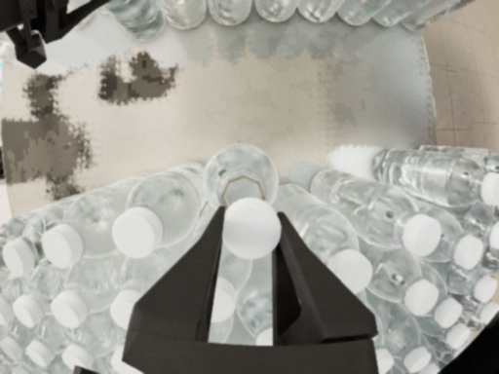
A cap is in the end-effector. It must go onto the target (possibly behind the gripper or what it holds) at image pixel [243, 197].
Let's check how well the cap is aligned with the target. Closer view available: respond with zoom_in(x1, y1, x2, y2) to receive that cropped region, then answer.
zoom_in(180, 130, 350, 300)
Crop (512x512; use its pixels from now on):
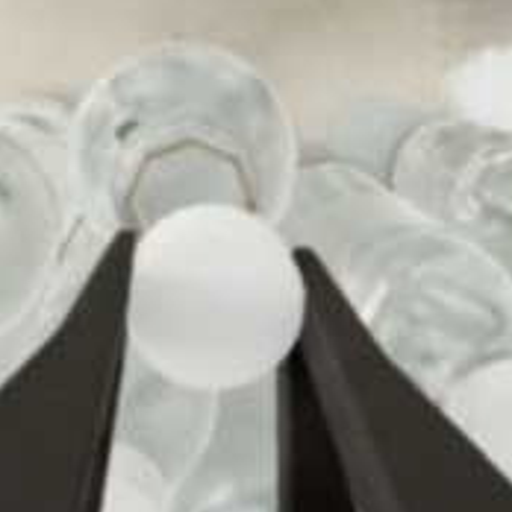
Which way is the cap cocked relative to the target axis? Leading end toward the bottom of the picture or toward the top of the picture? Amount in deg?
2° down
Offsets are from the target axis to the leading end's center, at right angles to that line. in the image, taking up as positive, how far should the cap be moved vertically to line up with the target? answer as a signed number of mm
+13.5 mm
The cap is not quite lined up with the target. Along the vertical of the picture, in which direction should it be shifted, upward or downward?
Upward
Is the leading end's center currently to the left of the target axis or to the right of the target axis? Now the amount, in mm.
3.3 mm right
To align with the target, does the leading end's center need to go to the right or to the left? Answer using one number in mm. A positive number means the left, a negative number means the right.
+3.3
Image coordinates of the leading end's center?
(210, 284)
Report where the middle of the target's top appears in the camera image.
(189, 203)
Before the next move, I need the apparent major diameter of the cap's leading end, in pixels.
165
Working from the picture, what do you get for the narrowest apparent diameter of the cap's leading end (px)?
156
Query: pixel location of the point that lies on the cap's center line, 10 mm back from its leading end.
(214, 301)
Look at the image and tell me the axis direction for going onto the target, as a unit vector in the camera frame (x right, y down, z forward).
[-0.06, -0.16, 0.98]
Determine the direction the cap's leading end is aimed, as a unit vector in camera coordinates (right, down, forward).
[-0.07, -0.13, 0.99]
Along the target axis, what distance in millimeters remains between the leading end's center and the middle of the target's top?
Can't tell exactly when looking along the axis: about 0 to 14 mm. A side view would help.
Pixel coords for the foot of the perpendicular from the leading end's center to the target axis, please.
(190, 208)
